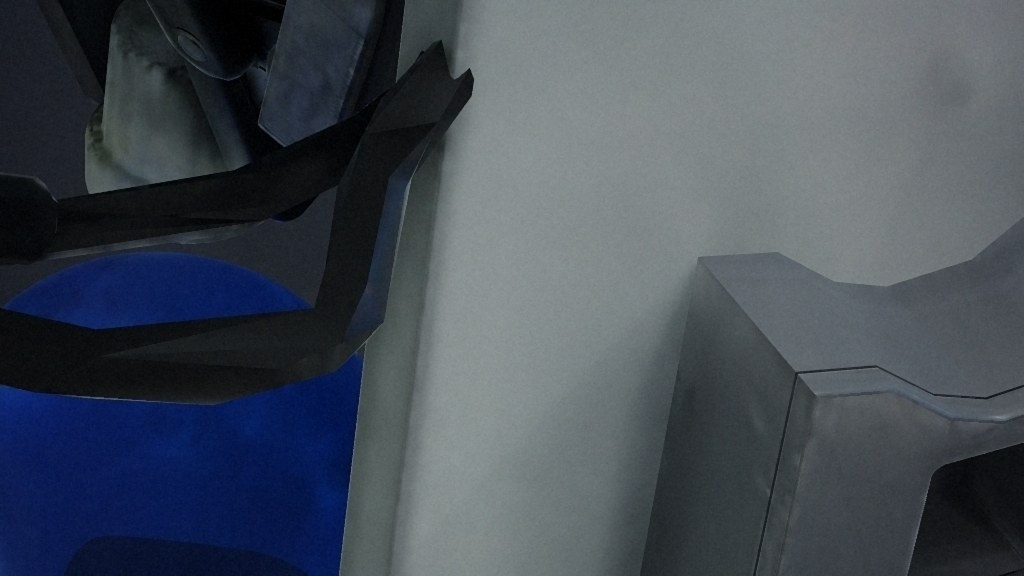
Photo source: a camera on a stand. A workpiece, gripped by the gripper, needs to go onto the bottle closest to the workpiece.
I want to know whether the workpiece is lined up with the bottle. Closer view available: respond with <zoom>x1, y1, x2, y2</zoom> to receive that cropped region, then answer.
<zoom>30, 50, 410, 430</zoom>
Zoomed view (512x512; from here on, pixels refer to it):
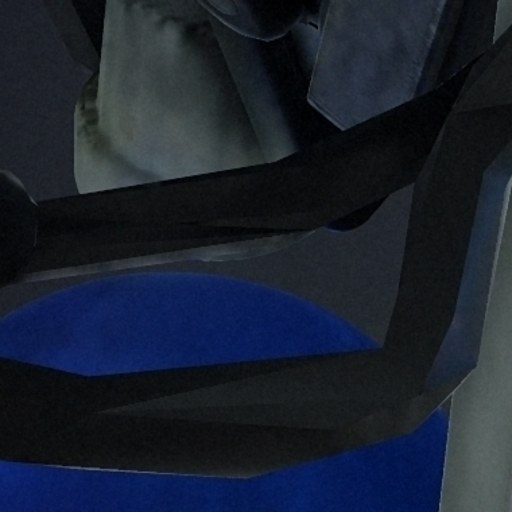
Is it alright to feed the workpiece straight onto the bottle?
Not yet. Swing the workpiece's tail end 4° away from the camera, pivoting on its lower end. Shift the workpiece 2.9 mm towards the camera. Then push it straight on.
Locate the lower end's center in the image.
[210, 173]
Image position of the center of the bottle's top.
[184, 316]
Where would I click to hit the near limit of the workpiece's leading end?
[204, 263]
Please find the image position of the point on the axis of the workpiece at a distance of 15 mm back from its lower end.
[214, 49]
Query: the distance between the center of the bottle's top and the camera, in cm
47.7 cm
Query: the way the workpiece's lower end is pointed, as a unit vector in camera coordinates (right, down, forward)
[-0.08, 0.74, 0.67]
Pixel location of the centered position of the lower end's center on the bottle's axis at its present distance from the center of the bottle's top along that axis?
[192, 190]
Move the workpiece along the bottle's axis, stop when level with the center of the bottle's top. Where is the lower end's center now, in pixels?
[201, 299]
